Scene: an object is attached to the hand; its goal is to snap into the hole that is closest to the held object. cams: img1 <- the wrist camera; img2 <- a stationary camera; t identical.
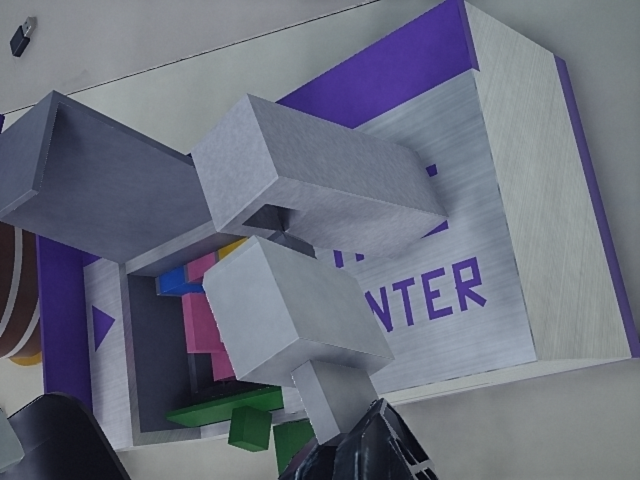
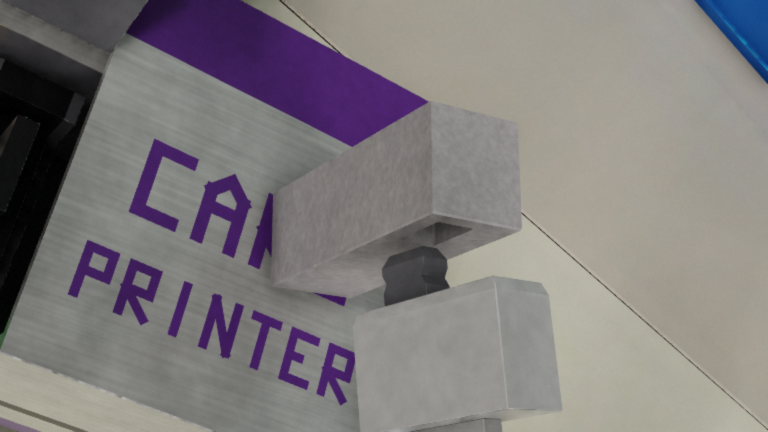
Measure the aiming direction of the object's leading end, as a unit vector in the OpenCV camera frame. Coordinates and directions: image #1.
[-0.38, -0.80, 0.47]
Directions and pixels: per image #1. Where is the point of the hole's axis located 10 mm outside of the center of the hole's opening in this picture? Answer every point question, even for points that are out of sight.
(287, 250)
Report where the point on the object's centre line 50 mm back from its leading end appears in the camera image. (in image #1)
(357, 406)
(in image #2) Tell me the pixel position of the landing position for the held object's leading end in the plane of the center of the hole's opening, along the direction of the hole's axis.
(412, 236)
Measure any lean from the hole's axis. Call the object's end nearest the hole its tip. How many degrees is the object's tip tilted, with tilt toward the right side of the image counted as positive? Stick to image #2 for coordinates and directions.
-4°
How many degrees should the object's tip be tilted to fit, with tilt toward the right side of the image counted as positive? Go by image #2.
4°
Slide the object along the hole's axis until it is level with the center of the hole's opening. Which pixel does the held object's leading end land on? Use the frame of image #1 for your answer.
(279, 227)
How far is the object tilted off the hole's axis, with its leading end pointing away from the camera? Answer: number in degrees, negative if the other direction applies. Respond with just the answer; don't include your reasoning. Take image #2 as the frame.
-2
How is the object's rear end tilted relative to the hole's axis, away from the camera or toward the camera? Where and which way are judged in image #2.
Away
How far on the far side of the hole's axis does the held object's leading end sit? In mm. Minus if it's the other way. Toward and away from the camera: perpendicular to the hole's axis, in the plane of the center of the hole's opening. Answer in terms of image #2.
1.8
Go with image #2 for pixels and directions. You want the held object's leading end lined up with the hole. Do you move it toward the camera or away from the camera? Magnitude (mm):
Toward, 1.8 mm
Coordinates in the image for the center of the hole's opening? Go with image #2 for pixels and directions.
(436, 234)
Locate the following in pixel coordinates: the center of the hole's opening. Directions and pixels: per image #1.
(275, 218)
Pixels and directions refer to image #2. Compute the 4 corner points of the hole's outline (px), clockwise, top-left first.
(398, 239), (438, 221), (474, 228), (434, 245)
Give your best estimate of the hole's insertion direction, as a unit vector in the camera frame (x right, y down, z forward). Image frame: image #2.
[0.00, -0.95, 0.31]
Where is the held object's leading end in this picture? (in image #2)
(413, 252)
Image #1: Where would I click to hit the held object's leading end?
(283, 239)
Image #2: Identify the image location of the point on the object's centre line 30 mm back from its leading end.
(424, 380)
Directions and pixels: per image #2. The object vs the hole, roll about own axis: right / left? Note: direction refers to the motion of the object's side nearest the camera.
Right
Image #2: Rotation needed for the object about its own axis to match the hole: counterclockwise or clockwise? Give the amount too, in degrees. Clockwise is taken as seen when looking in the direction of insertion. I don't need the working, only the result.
Counterclockwise, 11°
